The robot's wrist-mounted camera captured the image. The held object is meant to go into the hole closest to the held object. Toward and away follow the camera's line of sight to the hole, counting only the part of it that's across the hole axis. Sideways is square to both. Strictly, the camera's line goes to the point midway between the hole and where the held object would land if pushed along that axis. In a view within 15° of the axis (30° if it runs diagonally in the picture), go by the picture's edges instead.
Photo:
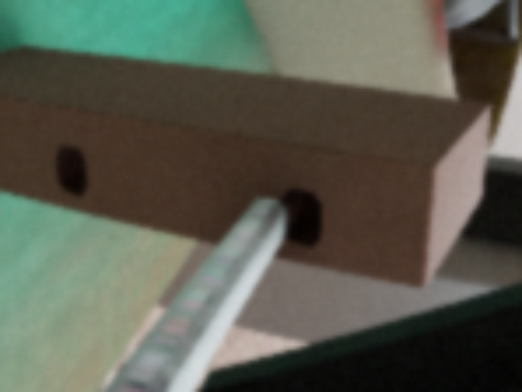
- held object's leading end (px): [269, 219]
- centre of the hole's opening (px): [300, 217]
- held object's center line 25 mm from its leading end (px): [235, 268]
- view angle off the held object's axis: 24°
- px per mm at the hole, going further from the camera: 4.3
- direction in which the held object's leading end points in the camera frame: [0.09, -0.24, 0.97]
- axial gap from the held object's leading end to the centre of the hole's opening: 3.8 mm
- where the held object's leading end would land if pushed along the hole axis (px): [277, 213]
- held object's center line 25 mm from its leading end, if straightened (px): [205, 268]

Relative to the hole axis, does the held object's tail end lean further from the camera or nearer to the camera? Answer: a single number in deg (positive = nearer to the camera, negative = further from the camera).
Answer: +11

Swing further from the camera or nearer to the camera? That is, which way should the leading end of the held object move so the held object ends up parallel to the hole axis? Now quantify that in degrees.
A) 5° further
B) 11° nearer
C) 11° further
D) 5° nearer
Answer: B

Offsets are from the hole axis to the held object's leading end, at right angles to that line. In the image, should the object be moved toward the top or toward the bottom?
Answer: Bottom

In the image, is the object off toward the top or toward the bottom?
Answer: Top

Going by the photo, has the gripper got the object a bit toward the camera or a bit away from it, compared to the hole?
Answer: A bit away from the camera, 3.5 mm.

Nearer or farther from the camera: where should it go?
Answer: nearer

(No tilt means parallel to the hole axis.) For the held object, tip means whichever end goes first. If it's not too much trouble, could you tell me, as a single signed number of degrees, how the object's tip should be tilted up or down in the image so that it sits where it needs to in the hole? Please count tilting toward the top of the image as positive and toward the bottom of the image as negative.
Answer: -7°

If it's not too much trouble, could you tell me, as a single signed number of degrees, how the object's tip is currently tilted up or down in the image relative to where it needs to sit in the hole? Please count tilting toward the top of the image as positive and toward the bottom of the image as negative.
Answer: +7°
